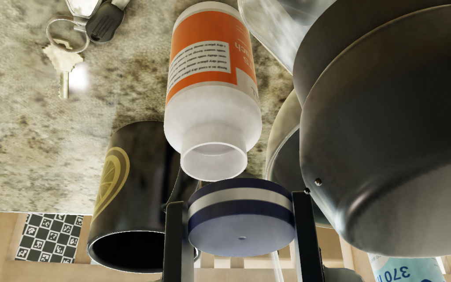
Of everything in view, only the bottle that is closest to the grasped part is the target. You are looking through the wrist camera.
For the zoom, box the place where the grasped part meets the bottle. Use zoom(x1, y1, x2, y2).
zoom(70, 0, 350, 280)
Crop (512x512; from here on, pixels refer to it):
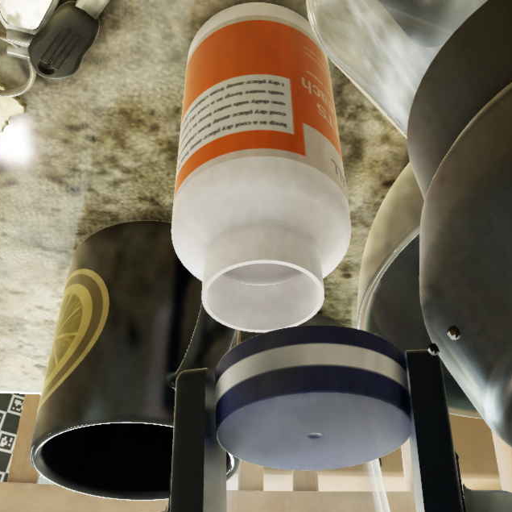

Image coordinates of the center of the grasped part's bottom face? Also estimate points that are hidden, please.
[311, 374]

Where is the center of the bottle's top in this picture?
[263, 298]

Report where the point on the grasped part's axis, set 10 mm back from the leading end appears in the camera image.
[313, 419]

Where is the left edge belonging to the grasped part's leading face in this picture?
[215, 377]

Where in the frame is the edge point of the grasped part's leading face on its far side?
[310, 415]

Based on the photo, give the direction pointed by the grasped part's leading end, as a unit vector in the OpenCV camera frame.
[-0.03, -0.79, 0.61]

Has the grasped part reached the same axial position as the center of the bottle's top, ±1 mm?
no

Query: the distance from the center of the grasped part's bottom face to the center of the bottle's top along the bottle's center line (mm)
31 mm

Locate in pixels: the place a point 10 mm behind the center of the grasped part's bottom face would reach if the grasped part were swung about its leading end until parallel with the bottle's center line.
[314, 419]

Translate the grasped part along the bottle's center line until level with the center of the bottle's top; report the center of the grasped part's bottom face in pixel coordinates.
[302, 260]

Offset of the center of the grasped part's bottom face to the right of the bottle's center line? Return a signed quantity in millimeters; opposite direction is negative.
+10

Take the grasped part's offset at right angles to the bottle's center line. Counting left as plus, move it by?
10 mm

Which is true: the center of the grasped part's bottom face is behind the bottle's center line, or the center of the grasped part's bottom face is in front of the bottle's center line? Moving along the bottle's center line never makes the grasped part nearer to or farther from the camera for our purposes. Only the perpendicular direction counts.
in front

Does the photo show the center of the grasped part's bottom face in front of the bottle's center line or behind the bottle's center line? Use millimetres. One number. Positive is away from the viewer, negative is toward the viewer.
-15

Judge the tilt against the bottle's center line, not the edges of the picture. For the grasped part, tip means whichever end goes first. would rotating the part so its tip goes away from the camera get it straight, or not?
yes

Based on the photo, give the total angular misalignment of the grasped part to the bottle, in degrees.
1.7°
